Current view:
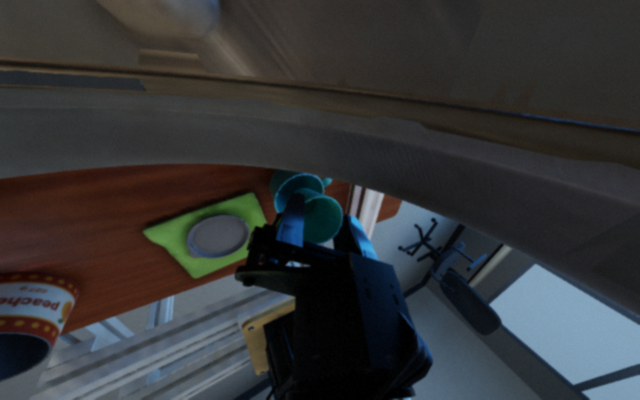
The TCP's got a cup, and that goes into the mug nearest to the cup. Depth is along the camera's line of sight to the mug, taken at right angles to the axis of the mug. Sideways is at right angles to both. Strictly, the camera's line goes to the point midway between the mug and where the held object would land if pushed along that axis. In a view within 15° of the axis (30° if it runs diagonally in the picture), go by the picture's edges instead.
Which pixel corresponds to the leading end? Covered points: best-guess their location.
(303, 201)
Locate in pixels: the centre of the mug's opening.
(300, 198)
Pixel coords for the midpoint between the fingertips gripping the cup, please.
(319, 211)
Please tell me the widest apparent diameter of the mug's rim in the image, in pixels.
51 px
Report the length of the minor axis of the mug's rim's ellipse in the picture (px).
38 px
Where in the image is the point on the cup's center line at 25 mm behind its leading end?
(309, 209)
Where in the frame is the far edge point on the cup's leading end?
(311, 211)
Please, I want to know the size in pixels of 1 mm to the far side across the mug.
0.7
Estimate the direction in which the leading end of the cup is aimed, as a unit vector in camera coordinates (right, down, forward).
[-0.32, -0.28, 0.90]
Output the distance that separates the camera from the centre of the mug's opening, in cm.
20.2 cm
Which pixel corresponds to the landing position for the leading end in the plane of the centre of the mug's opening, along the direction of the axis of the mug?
(300, 198)
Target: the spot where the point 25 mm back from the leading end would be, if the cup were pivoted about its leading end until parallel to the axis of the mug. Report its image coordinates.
(314, 215)
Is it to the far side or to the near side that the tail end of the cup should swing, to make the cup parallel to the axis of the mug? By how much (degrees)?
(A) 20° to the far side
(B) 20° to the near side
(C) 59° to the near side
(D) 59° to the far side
A
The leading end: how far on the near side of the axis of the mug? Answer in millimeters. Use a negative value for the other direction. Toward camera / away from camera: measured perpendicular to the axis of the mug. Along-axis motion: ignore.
0.4
